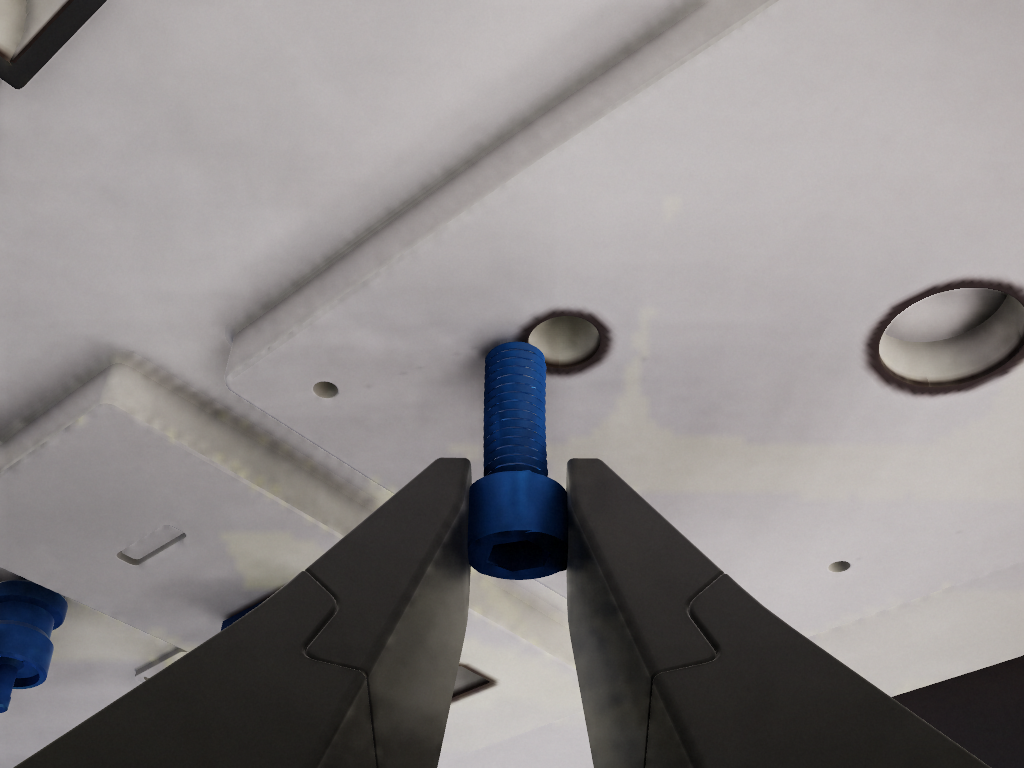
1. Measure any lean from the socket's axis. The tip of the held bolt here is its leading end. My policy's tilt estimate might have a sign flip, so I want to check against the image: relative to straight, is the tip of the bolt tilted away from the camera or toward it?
The tip is tilted toward the camera.
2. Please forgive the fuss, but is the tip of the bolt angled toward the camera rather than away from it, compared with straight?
Yes
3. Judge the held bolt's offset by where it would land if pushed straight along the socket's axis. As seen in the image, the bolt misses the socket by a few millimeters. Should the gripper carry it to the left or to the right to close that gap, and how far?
To the right, 6 mm
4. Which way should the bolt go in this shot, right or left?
It should go right.
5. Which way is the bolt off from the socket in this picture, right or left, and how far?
Left, 6 mm
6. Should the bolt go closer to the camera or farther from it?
Closer
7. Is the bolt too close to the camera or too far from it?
Too far
